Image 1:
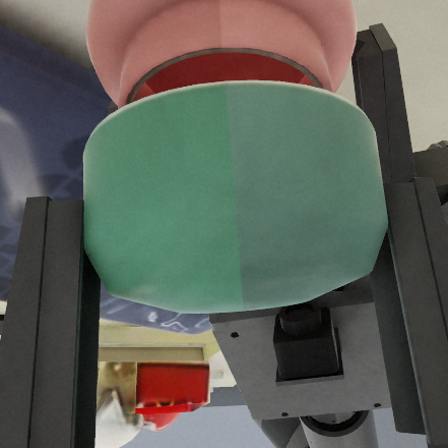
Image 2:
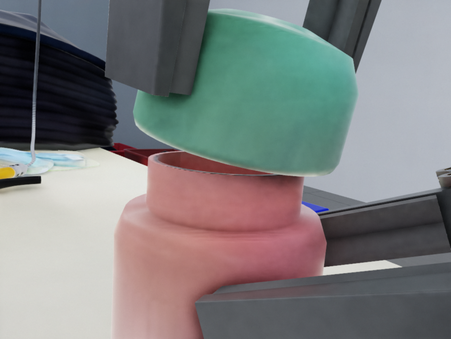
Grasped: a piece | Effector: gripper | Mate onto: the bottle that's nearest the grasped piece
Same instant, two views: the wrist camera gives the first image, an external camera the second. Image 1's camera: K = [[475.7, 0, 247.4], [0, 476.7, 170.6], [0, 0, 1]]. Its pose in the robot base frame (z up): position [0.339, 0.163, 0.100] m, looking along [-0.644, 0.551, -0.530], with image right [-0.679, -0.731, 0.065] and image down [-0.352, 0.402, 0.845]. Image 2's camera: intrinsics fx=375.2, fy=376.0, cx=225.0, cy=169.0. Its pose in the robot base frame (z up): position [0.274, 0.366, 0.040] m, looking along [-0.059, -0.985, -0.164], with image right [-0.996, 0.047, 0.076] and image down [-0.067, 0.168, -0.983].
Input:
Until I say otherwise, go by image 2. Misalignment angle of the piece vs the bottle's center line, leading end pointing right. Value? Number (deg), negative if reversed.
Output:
-9.6

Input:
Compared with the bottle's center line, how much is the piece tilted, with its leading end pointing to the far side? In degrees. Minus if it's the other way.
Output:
+6.2

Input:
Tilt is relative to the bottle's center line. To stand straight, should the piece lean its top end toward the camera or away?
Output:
away

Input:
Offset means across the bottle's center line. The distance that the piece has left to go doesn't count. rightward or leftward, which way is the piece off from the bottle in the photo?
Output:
rightward

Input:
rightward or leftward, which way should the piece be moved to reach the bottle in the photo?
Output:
leftward

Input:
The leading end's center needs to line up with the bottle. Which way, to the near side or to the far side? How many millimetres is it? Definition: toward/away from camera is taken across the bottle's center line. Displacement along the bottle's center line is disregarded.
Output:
1.4 mm to the far side
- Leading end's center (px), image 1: (231, 150)
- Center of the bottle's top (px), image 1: (227, 119)
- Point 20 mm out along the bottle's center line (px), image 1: (231, 183)
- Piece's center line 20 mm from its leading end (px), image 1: (236, 223)
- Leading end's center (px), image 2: (236, 140)
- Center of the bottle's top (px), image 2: (227, 161)
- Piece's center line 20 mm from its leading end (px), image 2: (251, 83)
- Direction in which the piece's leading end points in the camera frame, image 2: [-0.24, 0.93, 0.27]
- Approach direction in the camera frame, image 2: [-0.08, 0.98, 0.16]
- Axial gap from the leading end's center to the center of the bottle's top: 8.0 mm
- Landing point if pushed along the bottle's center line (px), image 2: (234, 162)
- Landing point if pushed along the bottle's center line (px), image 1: (229, 126)

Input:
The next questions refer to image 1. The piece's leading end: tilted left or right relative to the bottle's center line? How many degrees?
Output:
1.2° left
